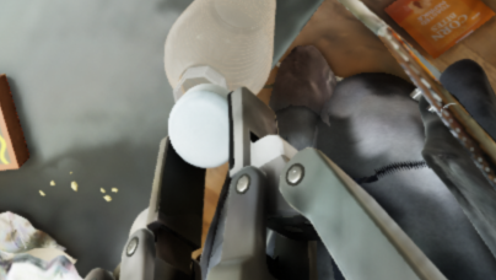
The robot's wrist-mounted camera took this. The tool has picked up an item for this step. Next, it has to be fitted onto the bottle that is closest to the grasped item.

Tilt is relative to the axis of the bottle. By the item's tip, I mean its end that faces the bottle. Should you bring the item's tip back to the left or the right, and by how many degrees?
The left, 4°

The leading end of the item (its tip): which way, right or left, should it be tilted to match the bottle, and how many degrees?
Left, 4°

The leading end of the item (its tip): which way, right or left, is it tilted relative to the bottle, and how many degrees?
Right, 4°

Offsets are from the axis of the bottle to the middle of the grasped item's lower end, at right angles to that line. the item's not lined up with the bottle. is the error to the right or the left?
to the right

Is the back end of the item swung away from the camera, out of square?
No

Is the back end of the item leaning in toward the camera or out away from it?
toward
